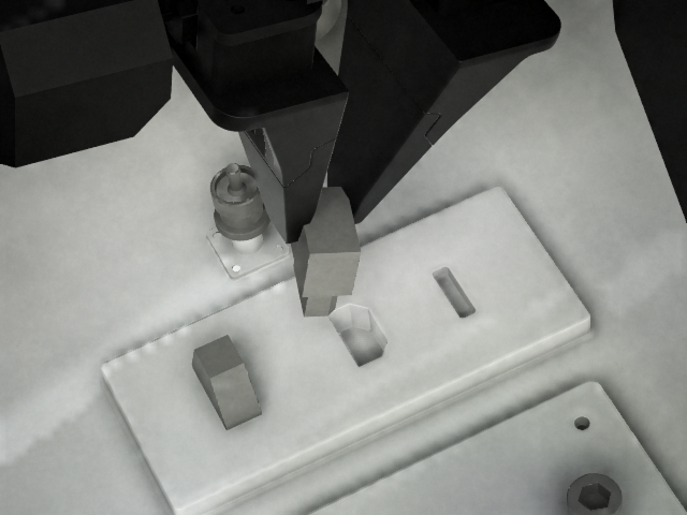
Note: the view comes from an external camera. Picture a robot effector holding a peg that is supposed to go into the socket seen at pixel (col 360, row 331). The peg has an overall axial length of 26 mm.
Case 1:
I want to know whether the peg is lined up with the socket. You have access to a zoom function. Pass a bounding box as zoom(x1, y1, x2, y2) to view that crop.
zoom(160, 150, 410, 400)
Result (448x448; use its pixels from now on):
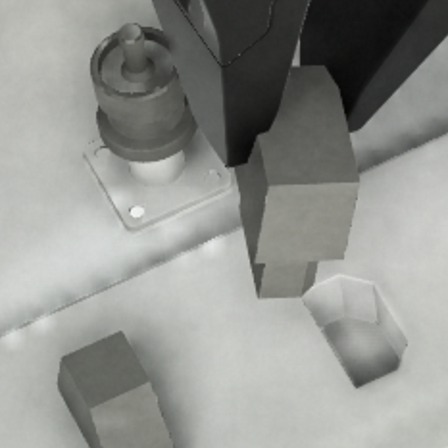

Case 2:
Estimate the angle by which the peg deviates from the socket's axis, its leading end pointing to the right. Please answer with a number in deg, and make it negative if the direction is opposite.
-13

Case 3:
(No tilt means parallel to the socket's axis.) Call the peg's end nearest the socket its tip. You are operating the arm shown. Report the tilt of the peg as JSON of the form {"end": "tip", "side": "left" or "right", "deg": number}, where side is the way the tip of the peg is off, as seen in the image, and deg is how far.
{"end": "tip", "side": "left", "deg": 13}

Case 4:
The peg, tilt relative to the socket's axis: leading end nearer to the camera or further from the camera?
nearer

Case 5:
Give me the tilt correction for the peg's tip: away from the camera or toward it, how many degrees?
Away from the camera, 4°

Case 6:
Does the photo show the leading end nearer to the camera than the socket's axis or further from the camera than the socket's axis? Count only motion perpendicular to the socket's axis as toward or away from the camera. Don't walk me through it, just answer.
nearer

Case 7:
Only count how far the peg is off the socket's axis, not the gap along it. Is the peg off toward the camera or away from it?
toward
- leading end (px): [277, 251]
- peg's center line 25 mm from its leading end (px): [300, 128]
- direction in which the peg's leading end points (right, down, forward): [-0.13, 0.66, 0.74]
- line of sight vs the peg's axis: 41 deg
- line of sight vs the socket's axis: 34 deg
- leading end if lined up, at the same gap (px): [342, 213]
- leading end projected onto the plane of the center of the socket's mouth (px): [296, 362]
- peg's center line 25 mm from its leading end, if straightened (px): [258, 143]
